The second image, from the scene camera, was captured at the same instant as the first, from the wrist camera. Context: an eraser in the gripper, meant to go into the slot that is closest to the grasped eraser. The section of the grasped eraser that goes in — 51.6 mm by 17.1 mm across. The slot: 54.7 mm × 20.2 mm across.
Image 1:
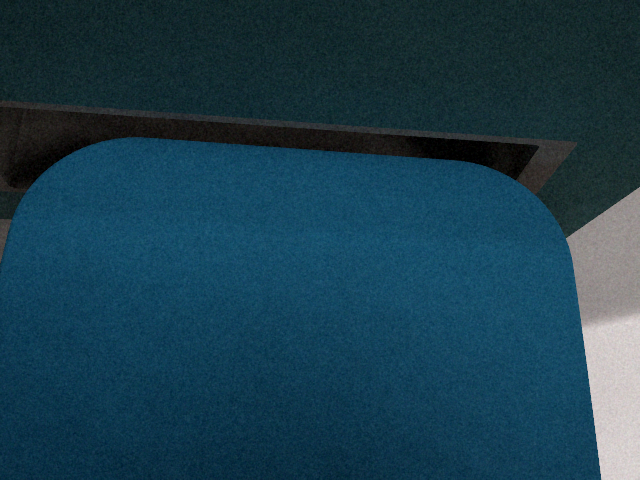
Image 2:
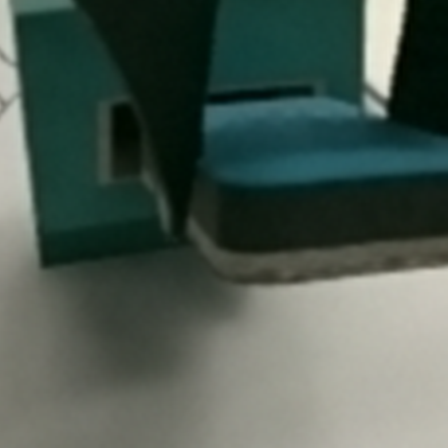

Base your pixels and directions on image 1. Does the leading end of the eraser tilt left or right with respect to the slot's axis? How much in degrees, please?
0°
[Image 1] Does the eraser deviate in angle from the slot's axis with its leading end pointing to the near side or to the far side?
far side
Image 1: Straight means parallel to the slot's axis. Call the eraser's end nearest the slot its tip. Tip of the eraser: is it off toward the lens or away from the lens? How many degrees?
Away from the lens, 9°
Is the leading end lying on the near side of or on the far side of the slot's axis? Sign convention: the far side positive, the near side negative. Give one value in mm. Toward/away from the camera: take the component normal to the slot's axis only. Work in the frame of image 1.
2.0
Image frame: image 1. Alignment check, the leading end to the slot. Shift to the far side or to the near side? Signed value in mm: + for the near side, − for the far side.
2.0
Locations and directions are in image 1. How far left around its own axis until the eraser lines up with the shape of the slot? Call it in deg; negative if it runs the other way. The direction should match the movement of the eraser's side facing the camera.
0
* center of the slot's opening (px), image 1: (253, 169)
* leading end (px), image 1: (298, 188)
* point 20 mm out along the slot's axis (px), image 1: (239, 369)
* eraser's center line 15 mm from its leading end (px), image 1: (290, 325)
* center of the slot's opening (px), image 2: (215, 129)
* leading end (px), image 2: (234, 136)
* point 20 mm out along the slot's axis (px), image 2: (233, 151)
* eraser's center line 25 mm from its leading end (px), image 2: (257, 148)
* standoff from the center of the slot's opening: 0.9 mm
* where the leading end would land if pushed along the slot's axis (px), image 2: (233, 135)
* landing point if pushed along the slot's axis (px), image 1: (298, 180)
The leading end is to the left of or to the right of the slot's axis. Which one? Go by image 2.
right
